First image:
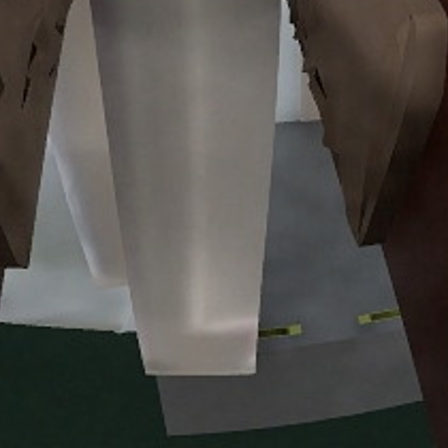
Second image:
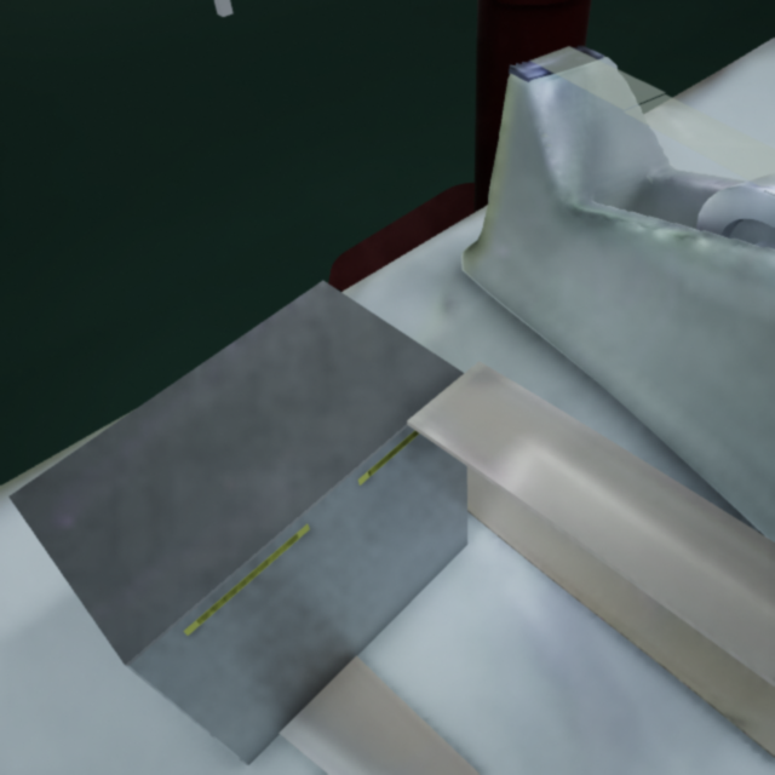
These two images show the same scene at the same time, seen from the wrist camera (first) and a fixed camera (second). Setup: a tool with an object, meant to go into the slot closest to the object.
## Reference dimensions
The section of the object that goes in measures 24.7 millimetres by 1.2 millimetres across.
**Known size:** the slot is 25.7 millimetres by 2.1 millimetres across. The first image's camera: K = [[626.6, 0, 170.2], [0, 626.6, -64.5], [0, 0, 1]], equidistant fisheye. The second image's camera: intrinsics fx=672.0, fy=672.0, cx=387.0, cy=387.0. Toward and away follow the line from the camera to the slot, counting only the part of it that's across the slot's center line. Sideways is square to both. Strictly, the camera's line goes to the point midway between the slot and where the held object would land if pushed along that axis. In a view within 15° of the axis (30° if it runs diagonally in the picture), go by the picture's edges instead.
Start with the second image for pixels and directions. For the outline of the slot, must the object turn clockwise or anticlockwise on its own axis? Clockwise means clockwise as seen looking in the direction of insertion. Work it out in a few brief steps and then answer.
Across its leading end, its midline runs from (403, 420) to (479, 363)
Matched to the slot, that would run from (403, 424) to (479, 358)
So it's rolled about 6° clockwise
So: Anticlockwise

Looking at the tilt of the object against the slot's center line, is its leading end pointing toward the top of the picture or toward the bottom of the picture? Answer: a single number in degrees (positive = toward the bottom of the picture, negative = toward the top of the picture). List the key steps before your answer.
Leading end at (442, 390)
50 mm back along its center line: (646, 520)
If it were straight, that would be at (642, 528)
The difference has a component of 8.1 px toward the top of the picture
At about 5.47 px/mm, that's 8.1 / 5.47 = 1.5 mm
Its tail end leans asin(1.5 / 50) = 2° that way, so its leading end points toward the bottom of the picture
So: +2

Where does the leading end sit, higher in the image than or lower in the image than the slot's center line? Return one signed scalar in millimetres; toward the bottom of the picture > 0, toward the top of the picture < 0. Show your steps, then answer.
Leading end at (442, 390), slot at (408, 439)
Gap along the axis ≈ 2.5 mm
Pushed straight in, it lands at (434, 384)
Its miss has a component of 59.3 px toward the top of the picture
Scale that way ≈ 4.39 px/mm
Offset = 59.3 / 4.39 = 13.5 mm
So: -13.5

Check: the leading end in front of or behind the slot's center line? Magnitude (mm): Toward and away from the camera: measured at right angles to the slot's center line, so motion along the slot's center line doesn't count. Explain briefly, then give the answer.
The second image: leading end at (442, 390), slot at (408, 439)
The first image: leading end at (200, 373), slot at (236, 336)
Let g be the gap along the axis, d the offset away from the second image's camera, and s the offset downward in the second image
s ≈ -13.5 mm
In the second image it looks -0.6 mm out along the axis: 0.89 g + 0.45 d + 0.02 s = -0.6
In the first image it looks -8.0 mm across the axis (right is positive): -0.56 d + 0.83 s = -8.0
Solving: g = 2.5 mm, d = -5.7 mm
So: 5.7 mm in front

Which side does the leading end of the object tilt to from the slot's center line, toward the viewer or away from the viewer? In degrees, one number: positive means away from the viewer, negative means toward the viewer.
+2

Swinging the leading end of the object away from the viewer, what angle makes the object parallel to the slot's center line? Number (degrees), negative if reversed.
-2
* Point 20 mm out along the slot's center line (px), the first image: (237, 292)
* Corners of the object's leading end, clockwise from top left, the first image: (146, 369), (254, 371), (254, 375), (145, 374)
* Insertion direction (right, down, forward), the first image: [0.06, 0.92, 0.39]
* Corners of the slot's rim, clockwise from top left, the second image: (367, 471), (446, 403), (446, 409), (369, 476)
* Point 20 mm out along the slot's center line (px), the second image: (474, 489)
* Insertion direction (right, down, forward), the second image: [-0.69, -0.51, 0.51]
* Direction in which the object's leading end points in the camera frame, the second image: [-0.69, -0.47, 0.55]
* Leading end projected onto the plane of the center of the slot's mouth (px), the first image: (200, 378)
